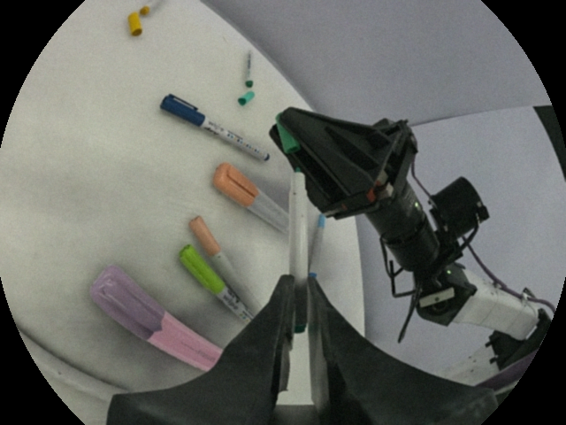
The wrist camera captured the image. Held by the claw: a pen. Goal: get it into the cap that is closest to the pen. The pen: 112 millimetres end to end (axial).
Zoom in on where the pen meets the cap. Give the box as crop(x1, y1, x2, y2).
crop(250, 130, 350, 230)
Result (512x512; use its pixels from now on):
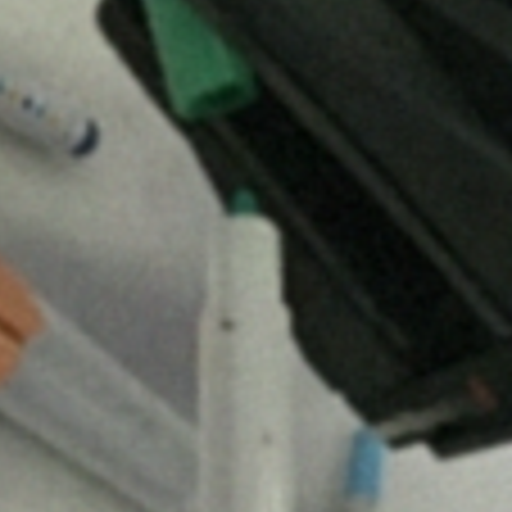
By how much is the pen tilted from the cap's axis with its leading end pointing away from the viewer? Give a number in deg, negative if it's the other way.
14
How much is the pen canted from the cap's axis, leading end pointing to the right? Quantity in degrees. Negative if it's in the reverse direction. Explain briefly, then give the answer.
Leading end at (243, 190)
30 mm back along its center line: (246, 392)
If it were straight, that would be at (299, 395)
The difference has a component of 49.4 px to the left
At about 7.48 px/mm, that's 49.4 / 7.48 = 6.6 mm
Its tail end leans asin(6.6 / 30) = 13° that way, so its leading end points to the right
=> 13
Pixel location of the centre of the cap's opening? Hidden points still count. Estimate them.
(217, 100)
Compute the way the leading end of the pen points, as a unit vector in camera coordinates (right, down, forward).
[0.01, -0.96, 0.28]
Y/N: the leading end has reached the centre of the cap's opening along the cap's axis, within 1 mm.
No
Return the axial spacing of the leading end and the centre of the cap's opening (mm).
13.6 mm
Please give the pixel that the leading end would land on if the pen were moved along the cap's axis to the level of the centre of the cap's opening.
(218, 104)
